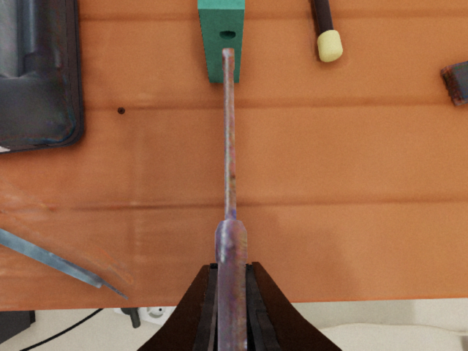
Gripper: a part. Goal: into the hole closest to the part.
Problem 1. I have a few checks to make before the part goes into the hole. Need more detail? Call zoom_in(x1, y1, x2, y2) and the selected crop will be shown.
zoom_in(160, 0, 280, 120)
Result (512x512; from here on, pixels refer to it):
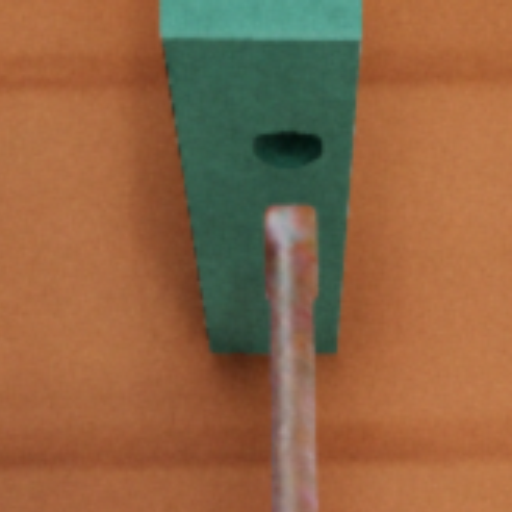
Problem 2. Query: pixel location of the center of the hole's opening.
[287, 150]
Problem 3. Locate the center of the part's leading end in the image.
[290, 211]
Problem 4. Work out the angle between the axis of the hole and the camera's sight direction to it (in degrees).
55
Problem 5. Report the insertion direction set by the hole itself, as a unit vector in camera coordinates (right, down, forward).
[-0.01, -0.99, 0.13]
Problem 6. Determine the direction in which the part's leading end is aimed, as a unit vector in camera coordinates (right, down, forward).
[-0.02, -0.97, 0.24]
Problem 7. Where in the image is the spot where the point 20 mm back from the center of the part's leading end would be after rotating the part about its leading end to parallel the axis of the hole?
[290, 400]
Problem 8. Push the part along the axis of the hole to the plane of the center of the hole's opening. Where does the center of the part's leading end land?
[290, 141]
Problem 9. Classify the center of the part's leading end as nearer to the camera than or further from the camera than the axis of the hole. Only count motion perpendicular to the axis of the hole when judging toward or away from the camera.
Nearer
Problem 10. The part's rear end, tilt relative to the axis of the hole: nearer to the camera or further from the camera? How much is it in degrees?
7° nearer
